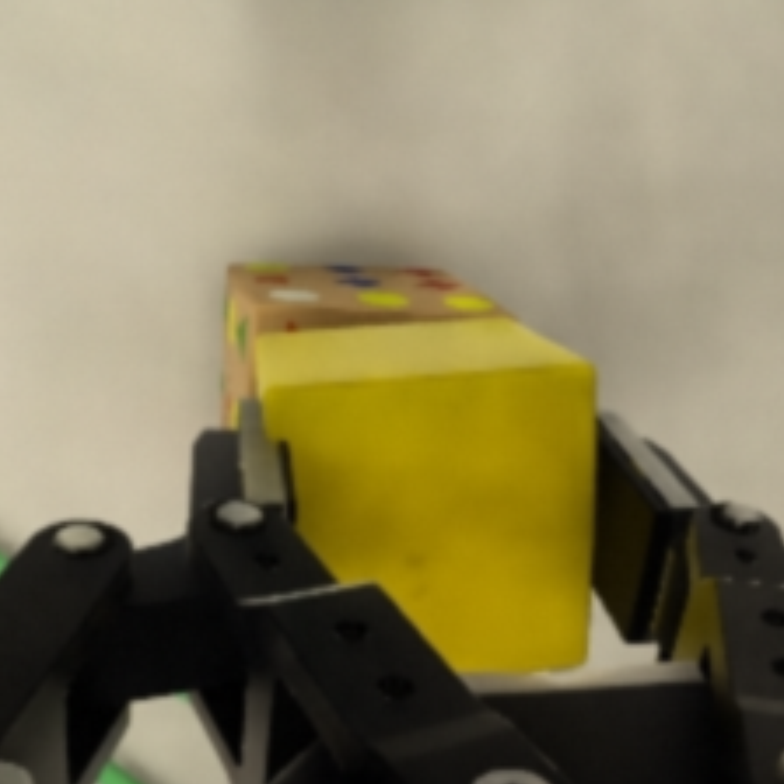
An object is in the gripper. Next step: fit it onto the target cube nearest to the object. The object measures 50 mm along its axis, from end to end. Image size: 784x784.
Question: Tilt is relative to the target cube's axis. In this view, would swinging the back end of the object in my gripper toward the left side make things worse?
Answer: Yes

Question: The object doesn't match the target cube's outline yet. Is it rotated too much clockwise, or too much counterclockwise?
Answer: It's rotated too much counterclockwise.

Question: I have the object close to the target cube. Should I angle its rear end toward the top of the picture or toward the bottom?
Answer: Bottom

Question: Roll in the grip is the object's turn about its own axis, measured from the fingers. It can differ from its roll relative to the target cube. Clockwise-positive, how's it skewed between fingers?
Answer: -6°

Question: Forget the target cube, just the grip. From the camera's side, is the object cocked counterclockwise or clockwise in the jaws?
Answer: counterclockwise

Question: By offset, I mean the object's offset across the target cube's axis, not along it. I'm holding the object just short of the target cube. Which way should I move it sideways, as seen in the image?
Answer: Left.

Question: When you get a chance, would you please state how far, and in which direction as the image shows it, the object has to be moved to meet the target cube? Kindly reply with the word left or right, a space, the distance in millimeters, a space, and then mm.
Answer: left 1.3 mm

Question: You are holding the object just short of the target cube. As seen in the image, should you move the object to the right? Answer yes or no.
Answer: No
